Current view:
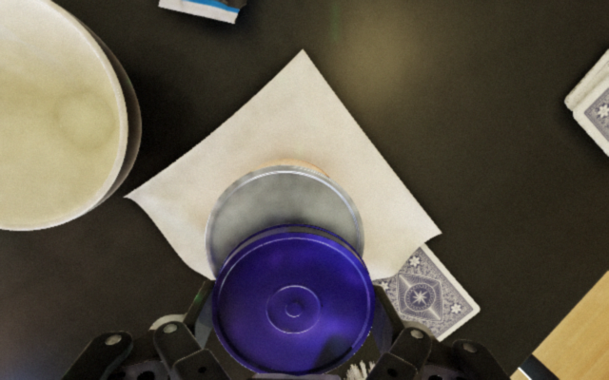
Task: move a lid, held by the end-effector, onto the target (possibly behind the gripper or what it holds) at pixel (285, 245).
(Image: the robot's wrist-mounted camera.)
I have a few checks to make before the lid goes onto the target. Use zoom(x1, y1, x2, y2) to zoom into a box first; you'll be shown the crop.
zoom(130, 20, 490, 380)
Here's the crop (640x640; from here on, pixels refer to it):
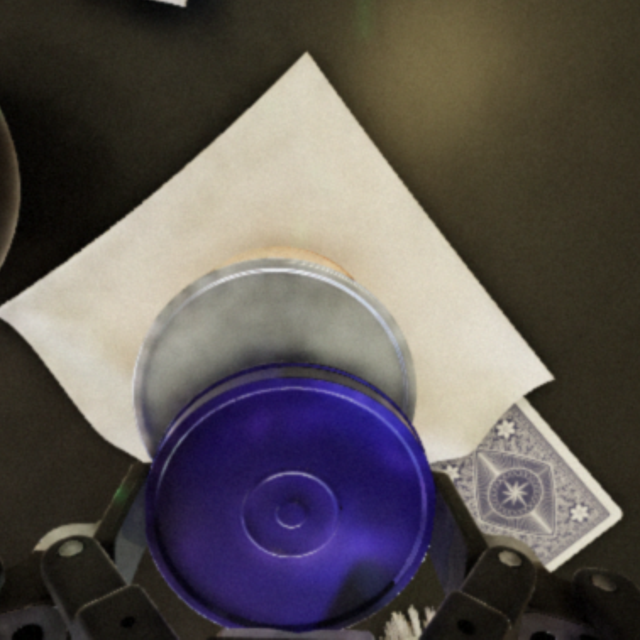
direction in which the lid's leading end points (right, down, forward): [-0.04, -0.20, 0.98]
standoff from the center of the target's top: 1 mm
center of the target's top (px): (276, 400)
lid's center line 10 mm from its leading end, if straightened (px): (291, 512)
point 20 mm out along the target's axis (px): (274, 429)

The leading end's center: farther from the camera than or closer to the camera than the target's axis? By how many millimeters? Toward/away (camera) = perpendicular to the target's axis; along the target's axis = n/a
farther, 31 mm

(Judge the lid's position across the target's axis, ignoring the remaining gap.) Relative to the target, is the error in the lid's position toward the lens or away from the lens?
Away from the lens
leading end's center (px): (291, 493)
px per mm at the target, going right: 3.3
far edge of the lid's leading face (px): (290, 612)

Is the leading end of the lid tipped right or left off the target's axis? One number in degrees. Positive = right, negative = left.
0
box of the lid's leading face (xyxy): [150, 360, 429, 612]
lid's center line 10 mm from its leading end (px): (291, 512)
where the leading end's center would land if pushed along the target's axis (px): (291, 491)
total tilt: 0°
